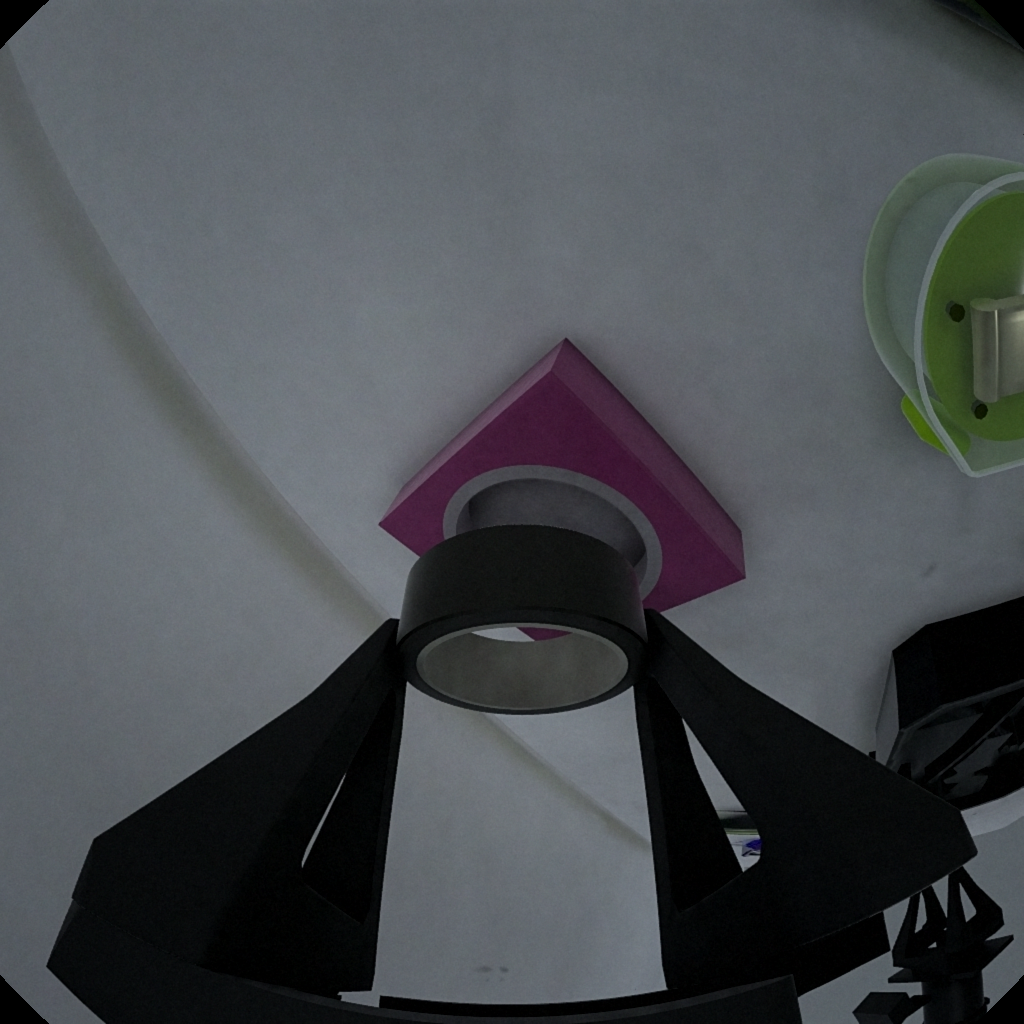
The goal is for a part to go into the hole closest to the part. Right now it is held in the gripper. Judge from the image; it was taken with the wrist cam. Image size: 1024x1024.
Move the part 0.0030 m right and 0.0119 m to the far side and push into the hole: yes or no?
No. Tilt the part's rear end 15° left, pivoting on its leading end. Then make that move, and guide it straight in.
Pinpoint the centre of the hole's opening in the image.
(548, 555)
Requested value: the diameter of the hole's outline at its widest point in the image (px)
195
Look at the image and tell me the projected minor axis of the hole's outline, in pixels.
129
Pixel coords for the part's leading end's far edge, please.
(507, 651)
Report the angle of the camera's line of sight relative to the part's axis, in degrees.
57
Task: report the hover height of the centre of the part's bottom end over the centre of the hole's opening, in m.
0.0246
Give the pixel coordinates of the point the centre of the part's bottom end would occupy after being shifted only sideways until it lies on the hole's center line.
(526, 630)
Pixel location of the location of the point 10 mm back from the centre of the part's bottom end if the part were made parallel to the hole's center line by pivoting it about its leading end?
(510, 637)
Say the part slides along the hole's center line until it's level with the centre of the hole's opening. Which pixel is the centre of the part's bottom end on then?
(546, 523)
